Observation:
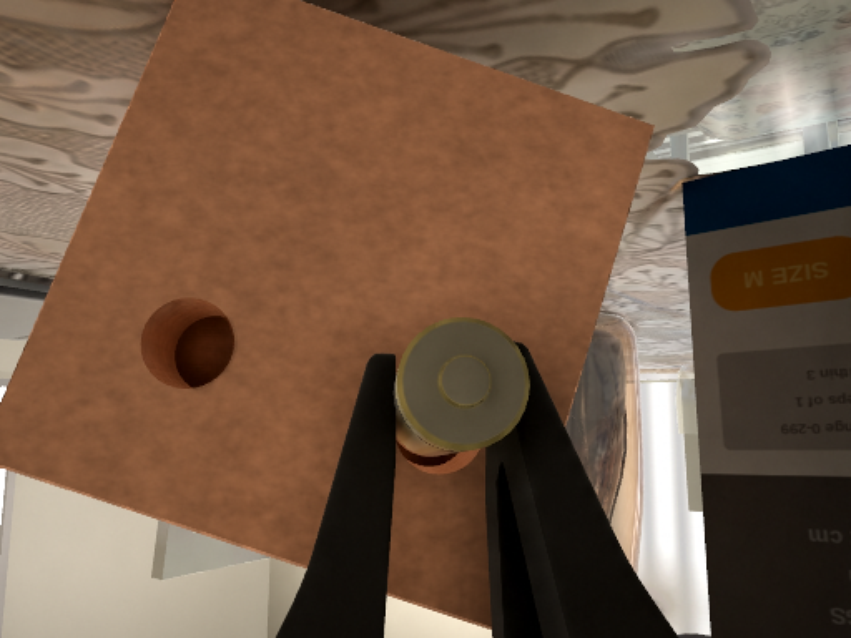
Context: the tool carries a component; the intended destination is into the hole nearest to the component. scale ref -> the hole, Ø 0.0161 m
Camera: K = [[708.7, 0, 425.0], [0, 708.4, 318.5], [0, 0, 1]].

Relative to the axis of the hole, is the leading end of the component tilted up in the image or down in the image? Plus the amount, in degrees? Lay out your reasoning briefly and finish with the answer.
Leading end at (429,414)
50 mm back along its center line: (466,380)
If it were straight, that would be at (469,409)
The difference has a component of 29.8 px up in the image
At about 9.74 px/mm, that's 29.8 / 9.74 = 3.1 mm
Its back end leans asin(3.1 / 50) = 4° that way, so its leading end points down in the image
Answer: 4° down
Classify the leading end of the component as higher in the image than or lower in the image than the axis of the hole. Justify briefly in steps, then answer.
Leading end at (429,414), hole at (439,428)
Gap along the axis ≈ 3.8 mm
Pushed straight in, it lands at (427,415)
Its miss has a component of 13.0 px up in the image
Scale that way ≈ 5.69 px/mm
Offset = 13.0 / 5.69 = 2.3 mm
Answer: Higher
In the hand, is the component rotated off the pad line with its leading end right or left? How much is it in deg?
0°
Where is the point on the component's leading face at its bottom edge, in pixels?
(429,456)
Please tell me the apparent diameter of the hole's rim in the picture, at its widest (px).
92
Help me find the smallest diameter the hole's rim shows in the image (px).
89
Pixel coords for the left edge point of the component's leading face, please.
(388,414)
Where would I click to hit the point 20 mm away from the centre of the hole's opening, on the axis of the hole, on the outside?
(452,429)
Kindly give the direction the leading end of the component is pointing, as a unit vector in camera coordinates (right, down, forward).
[-0.07, 0.20, 0.98]
